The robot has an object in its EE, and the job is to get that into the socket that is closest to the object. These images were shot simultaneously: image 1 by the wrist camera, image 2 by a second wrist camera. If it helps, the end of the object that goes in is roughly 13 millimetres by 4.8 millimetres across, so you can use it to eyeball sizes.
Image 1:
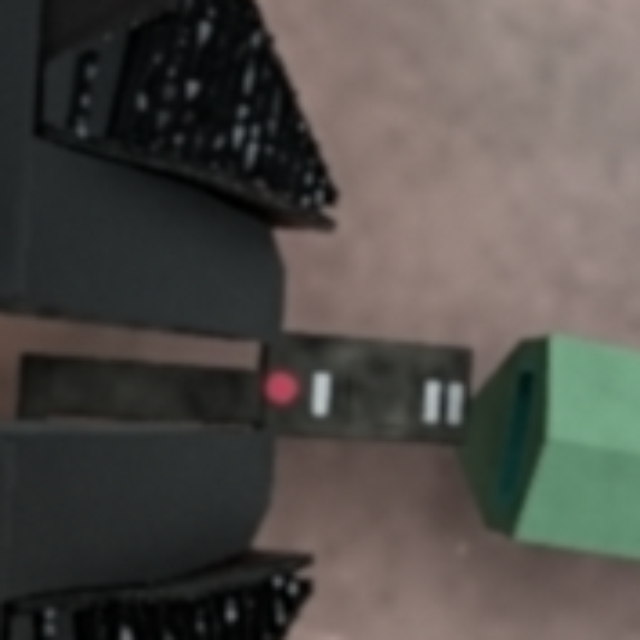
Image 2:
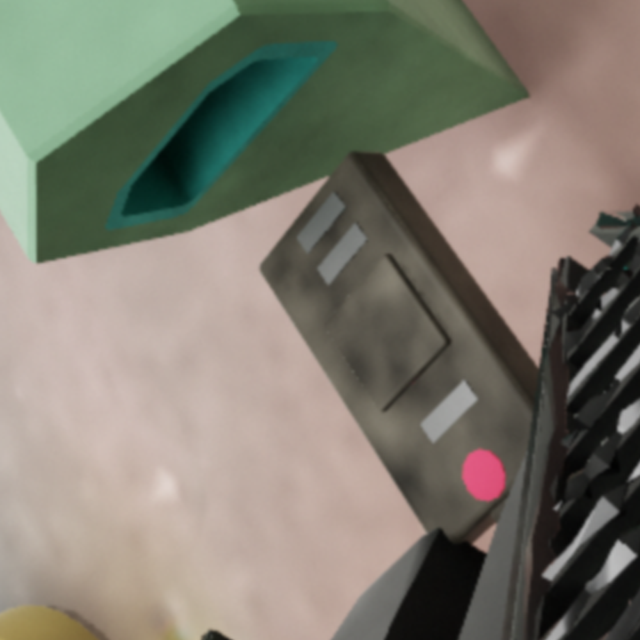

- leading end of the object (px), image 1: (466, 396)
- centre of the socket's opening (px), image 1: (516, 434)
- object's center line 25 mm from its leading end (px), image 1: (268, 382)
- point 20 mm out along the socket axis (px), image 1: (354, 405)
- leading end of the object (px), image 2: (317, 209)
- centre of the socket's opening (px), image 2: (209, 139)
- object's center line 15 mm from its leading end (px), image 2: (424, 368)
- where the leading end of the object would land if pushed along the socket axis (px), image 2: (284, 159)
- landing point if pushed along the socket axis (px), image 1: (501, 402)
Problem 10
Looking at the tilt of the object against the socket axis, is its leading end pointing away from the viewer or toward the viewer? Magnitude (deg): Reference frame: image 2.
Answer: 11 degrees away
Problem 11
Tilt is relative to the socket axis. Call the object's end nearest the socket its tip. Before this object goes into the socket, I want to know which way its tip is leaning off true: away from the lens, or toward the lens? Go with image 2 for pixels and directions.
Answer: Away from the lens
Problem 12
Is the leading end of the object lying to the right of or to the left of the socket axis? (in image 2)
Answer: right
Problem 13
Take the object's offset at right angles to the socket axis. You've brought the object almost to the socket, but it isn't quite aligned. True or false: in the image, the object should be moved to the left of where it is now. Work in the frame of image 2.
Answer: True
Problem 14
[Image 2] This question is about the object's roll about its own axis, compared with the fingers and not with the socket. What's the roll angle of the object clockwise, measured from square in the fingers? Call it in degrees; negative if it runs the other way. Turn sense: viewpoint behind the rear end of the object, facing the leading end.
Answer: 2
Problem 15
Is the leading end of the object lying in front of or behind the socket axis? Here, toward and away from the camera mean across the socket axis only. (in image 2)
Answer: behind
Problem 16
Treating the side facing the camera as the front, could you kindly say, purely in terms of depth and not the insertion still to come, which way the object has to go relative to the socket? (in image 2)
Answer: Toward the front
